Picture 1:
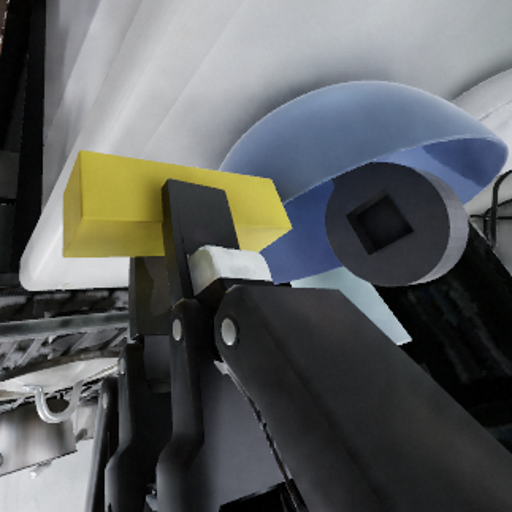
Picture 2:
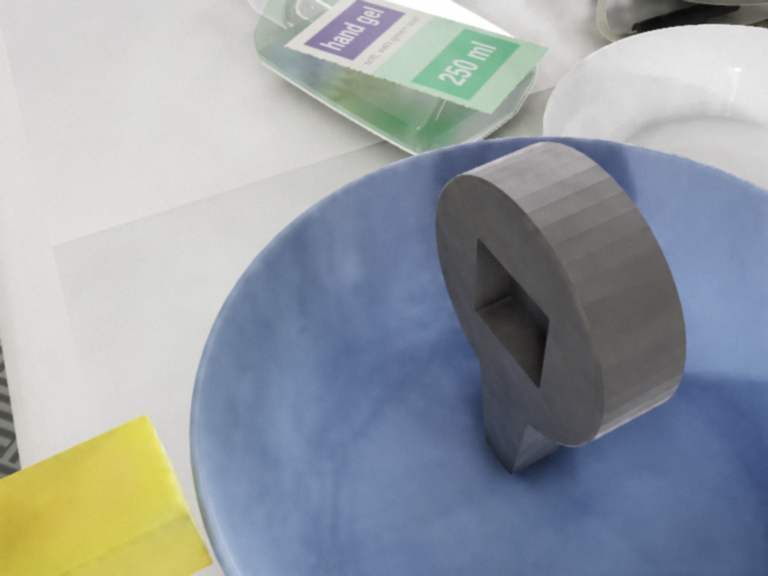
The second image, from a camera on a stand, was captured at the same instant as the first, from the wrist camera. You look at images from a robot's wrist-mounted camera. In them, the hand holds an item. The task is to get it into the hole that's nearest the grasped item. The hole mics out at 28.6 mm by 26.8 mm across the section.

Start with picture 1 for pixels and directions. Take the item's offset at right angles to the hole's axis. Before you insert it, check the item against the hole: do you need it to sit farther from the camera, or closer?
Closer
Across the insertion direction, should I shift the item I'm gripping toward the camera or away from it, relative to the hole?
I should shift it toward the camera.
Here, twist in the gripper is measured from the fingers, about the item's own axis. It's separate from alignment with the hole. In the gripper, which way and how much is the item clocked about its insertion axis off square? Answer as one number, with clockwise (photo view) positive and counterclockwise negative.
2°
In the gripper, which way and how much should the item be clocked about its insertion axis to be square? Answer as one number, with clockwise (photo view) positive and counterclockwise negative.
-2°
